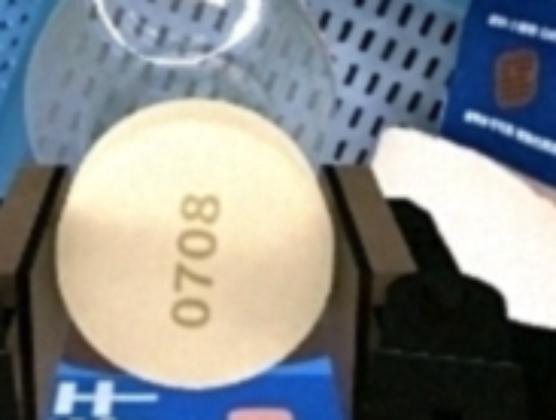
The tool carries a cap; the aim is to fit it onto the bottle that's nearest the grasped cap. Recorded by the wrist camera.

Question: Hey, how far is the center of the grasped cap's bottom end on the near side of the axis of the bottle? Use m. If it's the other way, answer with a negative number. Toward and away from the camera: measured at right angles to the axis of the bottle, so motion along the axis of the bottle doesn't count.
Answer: -0.0004
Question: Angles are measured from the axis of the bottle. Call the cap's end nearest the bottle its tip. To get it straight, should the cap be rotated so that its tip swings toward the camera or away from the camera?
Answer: Toward the camera
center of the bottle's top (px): (182, 166)
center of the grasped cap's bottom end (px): (195, 220)
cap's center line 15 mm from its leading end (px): (195, 257)
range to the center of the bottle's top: 17.8 cm
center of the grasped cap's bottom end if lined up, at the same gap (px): (182, 218)
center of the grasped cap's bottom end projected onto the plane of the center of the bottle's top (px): (193, 169)
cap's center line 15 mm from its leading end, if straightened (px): (196, 265)
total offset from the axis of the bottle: 0.0019 m
